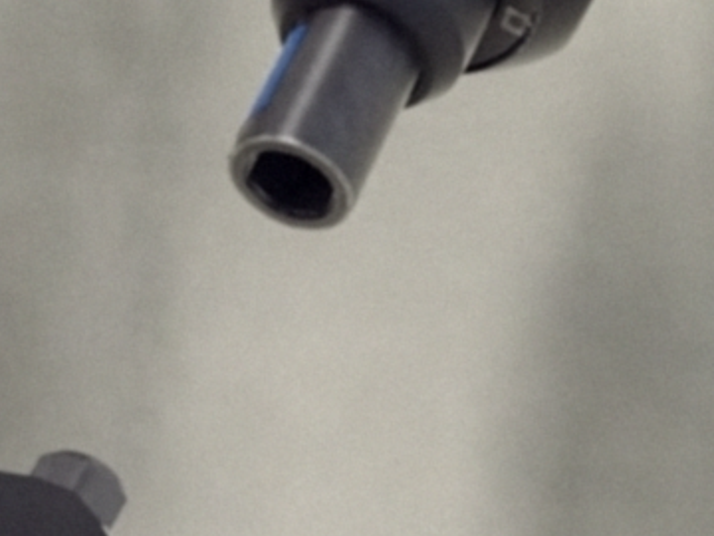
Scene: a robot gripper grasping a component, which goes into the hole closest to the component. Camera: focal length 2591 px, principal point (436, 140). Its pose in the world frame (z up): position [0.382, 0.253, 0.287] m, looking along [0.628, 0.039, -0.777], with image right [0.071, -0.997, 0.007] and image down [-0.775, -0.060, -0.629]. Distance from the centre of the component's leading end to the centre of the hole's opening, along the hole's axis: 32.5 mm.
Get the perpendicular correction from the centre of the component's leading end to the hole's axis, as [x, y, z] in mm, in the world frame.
[-0.7, -1.5, -5.9]

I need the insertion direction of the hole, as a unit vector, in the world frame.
[0.97, -0.26, -0.04]

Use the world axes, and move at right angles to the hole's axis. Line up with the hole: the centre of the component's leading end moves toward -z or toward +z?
-z

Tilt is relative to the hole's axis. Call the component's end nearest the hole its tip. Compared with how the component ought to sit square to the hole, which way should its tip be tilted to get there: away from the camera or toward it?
Toward it

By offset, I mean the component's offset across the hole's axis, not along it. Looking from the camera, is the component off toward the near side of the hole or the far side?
Near side

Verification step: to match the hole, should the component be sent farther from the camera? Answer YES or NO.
YES

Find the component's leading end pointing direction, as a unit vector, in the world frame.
[0.96, -0.27, -0.10]

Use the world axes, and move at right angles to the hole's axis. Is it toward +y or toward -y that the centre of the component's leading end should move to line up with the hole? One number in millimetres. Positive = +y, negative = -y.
-1
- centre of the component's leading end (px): (86, 477)
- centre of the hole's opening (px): (289, 185)
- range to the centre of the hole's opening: 19.4 cm
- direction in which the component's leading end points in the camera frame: [0.34, -0.67, 0.67]
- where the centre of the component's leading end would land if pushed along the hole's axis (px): (267, 127)
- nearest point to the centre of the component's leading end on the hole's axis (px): (115, 533)
